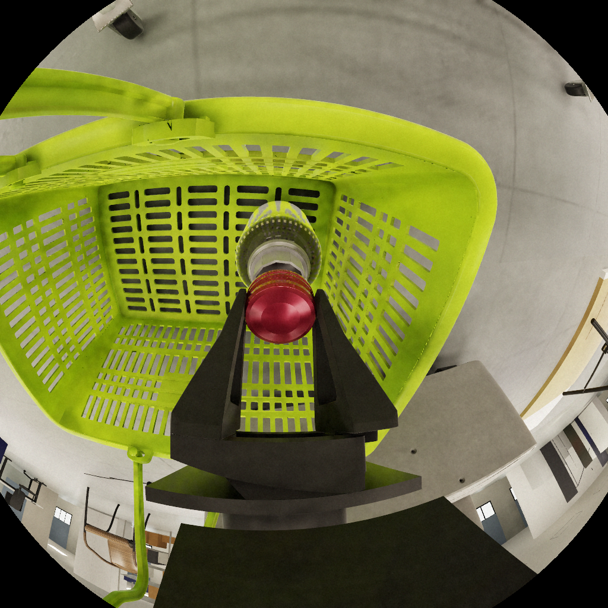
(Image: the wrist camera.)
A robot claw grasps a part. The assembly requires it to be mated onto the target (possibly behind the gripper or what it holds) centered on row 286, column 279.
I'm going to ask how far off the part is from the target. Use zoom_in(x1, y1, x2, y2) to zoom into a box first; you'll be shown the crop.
zoom_in(210, 230, 330, 350)
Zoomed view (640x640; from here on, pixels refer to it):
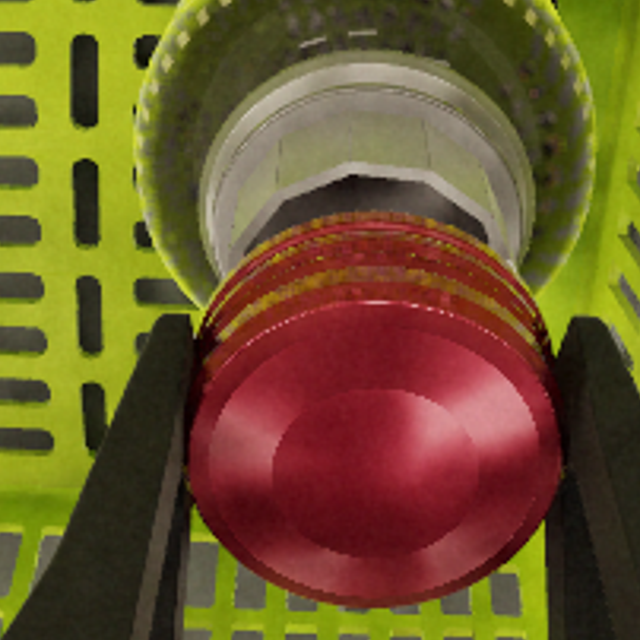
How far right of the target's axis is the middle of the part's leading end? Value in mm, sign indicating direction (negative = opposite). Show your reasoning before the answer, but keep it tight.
Leading end at (371, 368), target at (369, 300)
Gap along the axis ≈ 7.1 mm
Pushed straight on, it lands at (369, 335)
Its miss has a component of 1.5 px left
Scale that way ≈ 8.91 px/mm
Offset = 1.5 / 8.91 = 0.2 mm
Final answer: -0.2
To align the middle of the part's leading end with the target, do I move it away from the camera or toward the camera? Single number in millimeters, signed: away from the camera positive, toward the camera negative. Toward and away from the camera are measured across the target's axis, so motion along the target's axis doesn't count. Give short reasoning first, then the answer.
Leading end at (371, 368), target at (369, 300)
Gap along the axis ≈ 7.1 mm
Pushed straight on, it lands at (369, 335)
Its miss has a component of 35.6 px away from the camera
Scale that way ≈ 7.81 px/mm
Offset = 35.6 / 7.81 = 4.6 mm
Final answer: -4.6
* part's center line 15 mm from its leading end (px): (374, 447)
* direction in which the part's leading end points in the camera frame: [-0.11, -0.54, 0.84]
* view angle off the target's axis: 28°
